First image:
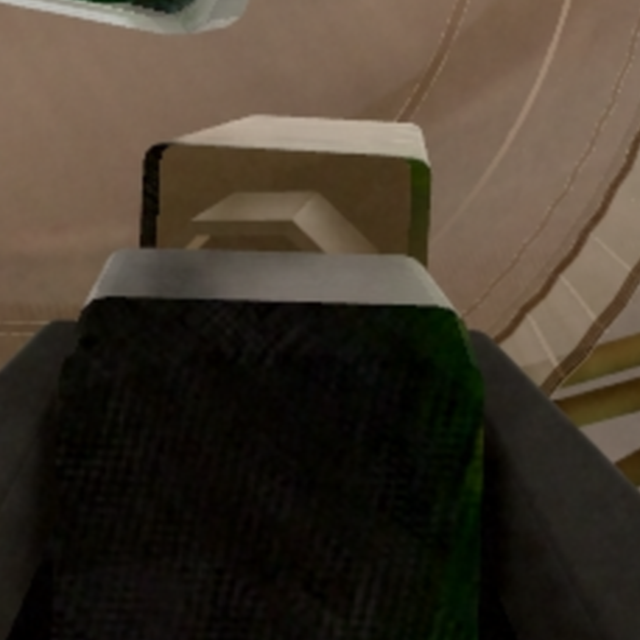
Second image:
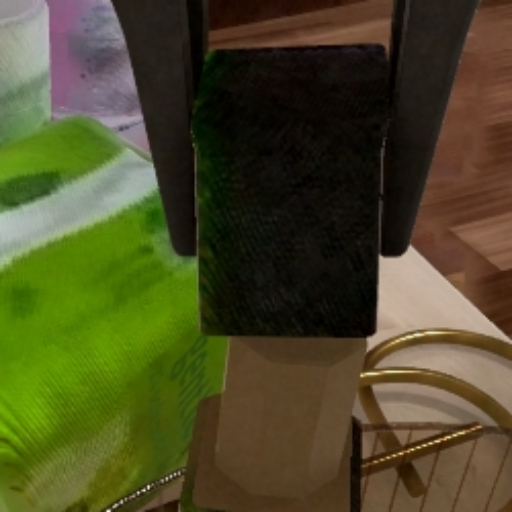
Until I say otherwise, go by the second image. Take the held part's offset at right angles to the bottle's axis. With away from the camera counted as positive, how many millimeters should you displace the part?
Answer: -7 mm
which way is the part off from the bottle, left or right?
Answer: left
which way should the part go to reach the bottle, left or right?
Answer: right
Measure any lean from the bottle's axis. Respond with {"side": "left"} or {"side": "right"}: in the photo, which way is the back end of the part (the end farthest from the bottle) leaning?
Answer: {"side": "left"}
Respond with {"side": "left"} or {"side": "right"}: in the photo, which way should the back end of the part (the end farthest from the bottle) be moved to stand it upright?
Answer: {"side": "right"}
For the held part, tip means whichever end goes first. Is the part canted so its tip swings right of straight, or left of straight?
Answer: Right
